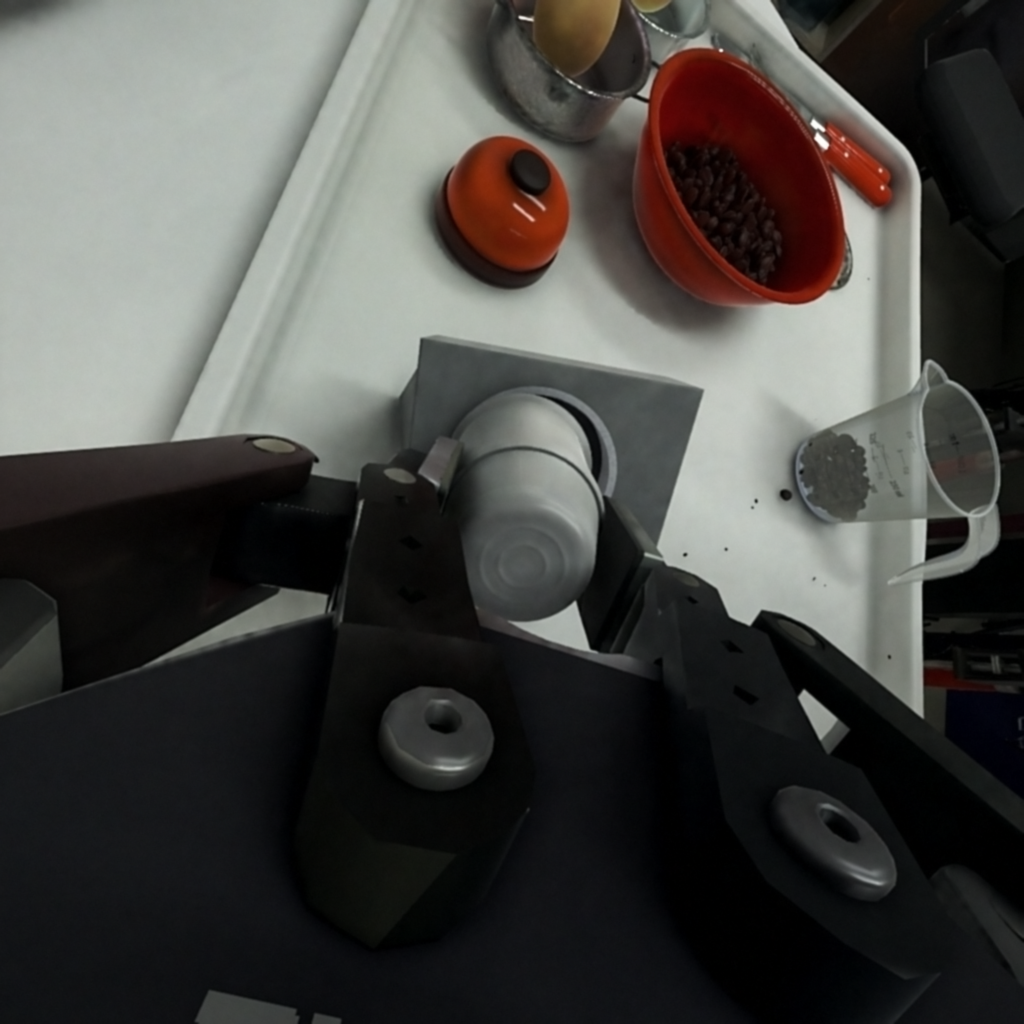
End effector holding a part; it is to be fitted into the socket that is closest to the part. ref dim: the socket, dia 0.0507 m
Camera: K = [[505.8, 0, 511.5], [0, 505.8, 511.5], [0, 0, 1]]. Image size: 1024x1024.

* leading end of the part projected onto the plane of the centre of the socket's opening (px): (518, 464)
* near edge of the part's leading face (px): (511, 393)
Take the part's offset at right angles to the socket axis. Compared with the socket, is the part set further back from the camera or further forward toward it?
Further forward
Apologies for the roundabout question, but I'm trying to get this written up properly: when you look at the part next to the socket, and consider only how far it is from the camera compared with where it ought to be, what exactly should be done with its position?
Move it farther from the camera
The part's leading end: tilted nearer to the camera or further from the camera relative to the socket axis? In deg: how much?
0°
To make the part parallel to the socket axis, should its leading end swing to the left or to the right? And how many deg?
0°
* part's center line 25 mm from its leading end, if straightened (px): (520, 489)
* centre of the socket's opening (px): (531, 473)
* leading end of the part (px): (518, 465)
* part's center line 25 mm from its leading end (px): (519, 490)
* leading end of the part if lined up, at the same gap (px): (531, 474)
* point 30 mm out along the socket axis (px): (535, 504)
